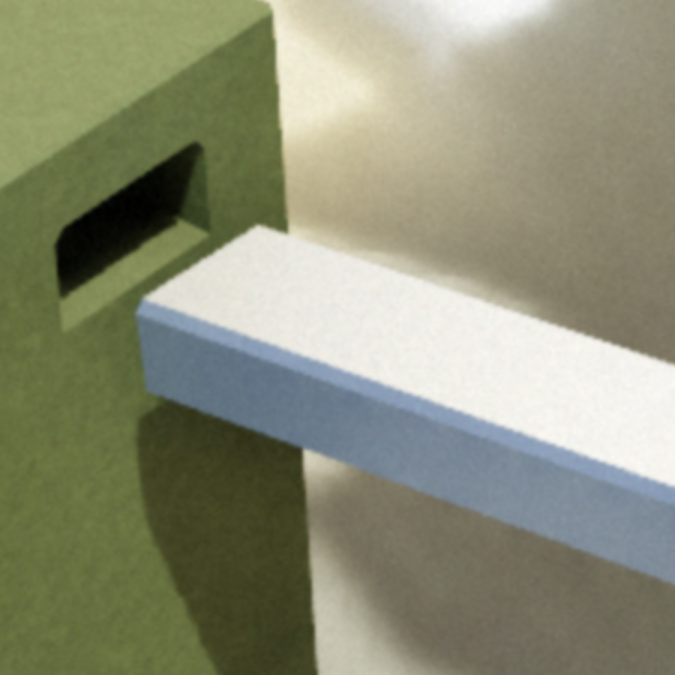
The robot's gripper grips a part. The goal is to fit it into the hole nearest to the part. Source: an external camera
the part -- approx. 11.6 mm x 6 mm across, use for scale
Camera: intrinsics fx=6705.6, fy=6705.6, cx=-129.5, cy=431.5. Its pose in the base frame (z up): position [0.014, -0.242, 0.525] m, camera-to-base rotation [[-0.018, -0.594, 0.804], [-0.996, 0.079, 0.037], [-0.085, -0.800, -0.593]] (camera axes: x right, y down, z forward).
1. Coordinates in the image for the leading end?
(206, 305)
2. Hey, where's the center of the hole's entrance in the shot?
(133, 234)
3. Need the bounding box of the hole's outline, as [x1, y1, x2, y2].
[53, 135, 210, 333]
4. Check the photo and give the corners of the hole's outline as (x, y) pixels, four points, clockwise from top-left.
(53, 233), (203, 135), (210, 234), (62, 333)
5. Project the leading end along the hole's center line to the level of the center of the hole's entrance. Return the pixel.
(138, 271)
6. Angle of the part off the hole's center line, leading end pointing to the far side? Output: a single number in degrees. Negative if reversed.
4
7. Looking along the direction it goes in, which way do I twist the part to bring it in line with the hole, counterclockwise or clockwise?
Twist it 3° counterclockwise.
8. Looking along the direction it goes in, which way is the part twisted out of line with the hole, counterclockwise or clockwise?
It's twisted 3° clockwise out of line.
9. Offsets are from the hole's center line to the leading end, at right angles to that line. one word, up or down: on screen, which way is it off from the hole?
down
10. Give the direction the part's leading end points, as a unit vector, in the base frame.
[0.70, 0.70, -0.12]
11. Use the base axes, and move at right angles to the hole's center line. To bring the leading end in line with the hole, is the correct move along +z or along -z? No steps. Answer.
+z
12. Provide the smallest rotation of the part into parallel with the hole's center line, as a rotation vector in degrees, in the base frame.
[5, -5, -1]
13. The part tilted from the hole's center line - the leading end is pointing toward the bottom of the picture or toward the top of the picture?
down
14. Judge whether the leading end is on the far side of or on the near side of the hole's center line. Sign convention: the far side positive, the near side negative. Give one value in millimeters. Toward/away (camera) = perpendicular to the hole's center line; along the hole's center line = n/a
2
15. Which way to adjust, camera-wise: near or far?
Near.
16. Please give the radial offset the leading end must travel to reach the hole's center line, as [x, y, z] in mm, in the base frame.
[-0.1, 0.1, 2.8]
